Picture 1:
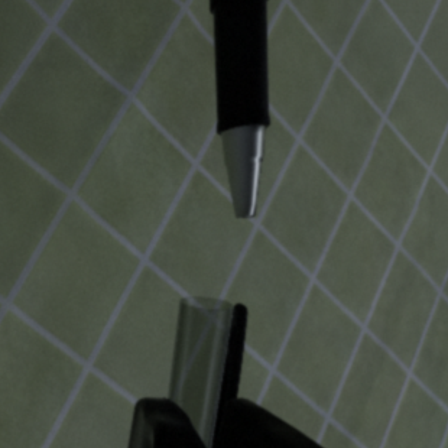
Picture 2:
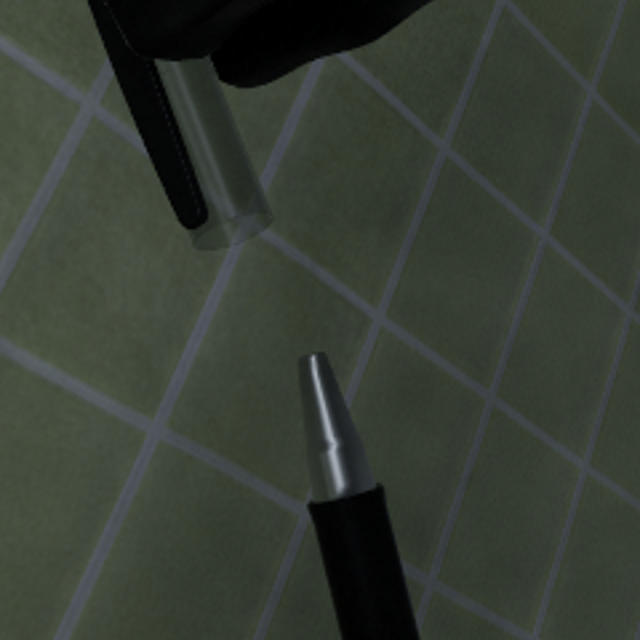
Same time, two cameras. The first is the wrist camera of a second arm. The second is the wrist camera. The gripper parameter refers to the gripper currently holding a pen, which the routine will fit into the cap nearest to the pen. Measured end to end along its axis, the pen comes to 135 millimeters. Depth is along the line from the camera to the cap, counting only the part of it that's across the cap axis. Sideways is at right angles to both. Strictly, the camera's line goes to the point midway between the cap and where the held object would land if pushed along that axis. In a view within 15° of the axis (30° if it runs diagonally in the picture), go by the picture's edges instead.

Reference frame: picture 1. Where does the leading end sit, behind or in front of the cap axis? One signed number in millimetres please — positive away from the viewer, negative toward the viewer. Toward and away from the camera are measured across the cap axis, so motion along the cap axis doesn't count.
-3.3
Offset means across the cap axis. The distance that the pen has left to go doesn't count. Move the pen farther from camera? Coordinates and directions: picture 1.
Yes
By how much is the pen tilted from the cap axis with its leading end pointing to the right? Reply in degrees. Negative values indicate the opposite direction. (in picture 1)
9
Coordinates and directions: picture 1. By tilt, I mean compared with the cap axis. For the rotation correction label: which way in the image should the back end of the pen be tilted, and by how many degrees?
Right, 9°
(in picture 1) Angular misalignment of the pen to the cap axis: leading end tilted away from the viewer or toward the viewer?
Toward
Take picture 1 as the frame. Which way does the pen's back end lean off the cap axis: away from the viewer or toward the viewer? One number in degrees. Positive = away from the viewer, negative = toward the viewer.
9
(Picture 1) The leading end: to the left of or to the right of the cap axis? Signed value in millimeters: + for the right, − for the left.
4.5
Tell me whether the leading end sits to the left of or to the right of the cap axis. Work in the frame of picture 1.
Right
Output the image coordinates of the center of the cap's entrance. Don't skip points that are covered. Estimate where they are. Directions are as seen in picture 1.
(206, 302)
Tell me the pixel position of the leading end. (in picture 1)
(245, 217)
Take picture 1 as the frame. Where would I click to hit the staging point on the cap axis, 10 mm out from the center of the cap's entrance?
(213, 252)
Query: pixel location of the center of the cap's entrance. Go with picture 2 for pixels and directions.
(233, 232)
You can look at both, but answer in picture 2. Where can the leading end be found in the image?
(310, 354)
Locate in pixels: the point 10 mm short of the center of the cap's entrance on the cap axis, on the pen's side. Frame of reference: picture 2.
(265, 312)
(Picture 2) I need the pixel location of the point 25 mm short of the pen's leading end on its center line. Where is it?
(366, 580)
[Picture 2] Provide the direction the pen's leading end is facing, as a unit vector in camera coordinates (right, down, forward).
[-0.24, -0.97, 0.00]
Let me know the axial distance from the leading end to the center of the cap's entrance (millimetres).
17.2 mm
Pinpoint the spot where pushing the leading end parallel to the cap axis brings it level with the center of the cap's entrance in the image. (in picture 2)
(253, 210)
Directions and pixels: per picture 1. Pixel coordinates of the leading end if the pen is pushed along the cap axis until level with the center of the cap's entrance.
(230, 310)
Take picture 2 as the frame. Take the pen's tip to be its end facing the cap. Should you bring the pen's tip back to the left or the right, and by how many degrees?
The left, 8°
